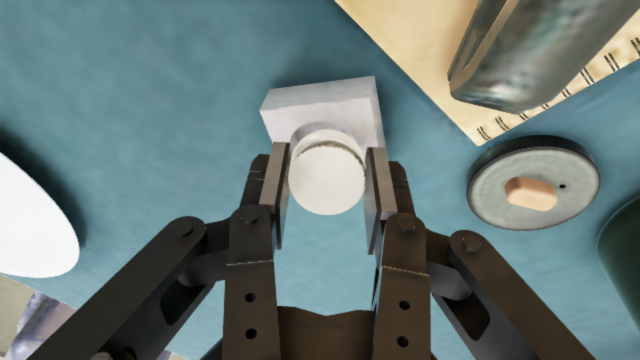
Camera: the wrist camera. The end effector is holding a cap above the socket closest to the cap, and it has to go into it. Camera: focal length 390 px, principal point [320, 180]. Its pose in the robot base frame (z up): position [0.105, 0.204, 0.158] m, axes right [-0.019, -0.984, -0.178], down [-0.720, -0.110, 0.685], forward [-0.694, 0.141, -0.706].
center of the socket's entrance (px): [324, 150]
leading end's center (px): [327, 163]
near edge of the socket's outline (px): [331, 122]
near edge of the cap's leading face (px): [334, 129]
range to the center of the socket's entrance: 18.4 cm
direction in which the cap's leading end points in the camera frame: [0.01, -0.41, 0.91]
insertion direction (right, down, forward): [0.18, -0.69, 0.71]
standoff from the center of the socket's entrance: 17.5 mm
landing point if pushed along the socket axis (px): [333, 137]
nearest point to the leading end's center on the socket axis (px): [317, 175]
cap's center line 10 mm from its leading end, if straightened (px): [323, 179]

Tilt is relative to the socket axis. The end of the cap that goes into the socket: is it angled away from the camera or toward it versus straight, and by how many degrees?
Away from the camera, 21°

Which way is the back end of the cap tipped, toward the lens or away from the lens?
Toward the lens

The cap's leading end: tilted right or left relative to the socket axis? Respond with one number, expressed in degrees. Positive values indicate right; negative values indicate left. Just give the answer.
-5

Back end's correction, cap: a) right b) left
b

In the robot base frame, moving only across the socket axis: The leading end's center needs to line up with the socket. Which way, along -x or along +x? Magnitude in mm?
7.9 mm -x

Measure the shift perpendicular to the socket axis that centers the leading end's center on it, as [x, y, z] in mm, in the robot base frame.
[-7.9, 4.4, 0.0]

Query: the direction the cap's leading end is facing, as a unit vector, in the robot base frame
[-0.34, 0.16, -0.93]

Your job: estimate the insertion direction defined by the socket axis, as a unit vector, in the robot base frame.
[0.00, 0.00, -1.00]

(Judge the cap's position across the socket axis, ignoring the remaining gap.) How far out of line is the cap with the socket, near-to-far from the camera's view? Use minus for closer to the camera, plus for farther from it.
-8.7 mm
